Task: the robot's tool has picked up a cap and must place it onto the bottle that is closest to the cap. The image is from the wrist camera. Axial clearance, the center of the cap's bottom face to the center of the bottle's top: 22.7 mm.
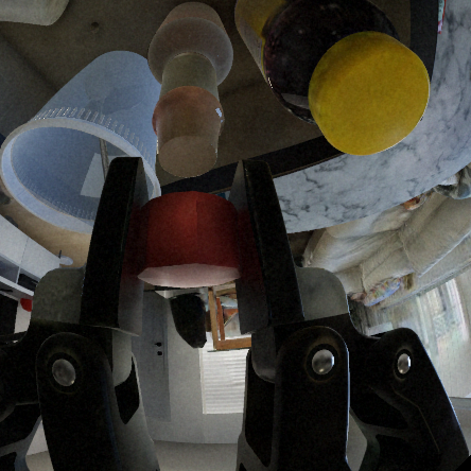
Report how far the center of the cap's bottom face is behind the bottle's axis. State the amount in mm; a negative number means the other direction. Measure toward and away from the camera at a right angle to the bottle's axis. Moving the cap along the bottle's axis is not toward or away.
-2

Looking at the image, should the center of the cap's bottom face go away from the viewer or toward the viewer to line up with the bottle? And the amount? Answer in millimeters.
2 mm away

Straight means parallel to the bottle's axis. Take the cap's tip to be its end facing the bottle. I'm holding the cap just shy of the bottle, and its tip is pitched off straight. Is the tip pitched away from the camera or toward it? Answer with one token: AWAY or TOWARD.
TOWARD

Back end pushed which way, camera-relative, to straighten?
Toward the camera.

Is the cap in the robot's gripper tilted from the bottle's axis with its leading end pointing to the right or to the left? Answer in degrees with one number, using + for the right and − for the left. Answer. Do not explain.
0

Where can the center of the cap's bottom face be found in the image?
(188, 218)

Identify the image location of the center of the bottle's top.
(187, 158)

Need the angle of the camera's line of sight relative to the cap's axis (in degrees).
63

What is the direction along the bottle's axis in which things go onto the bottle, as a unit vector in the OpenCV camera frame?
[-0.06, -0.85, 0.53]

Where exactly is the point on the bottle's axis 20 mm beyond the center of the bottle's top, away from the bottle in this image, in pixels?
(186, 213)

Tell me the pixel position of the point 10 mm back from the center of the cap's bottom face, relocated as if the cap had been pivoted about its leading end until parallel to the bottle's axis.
(188, 257)
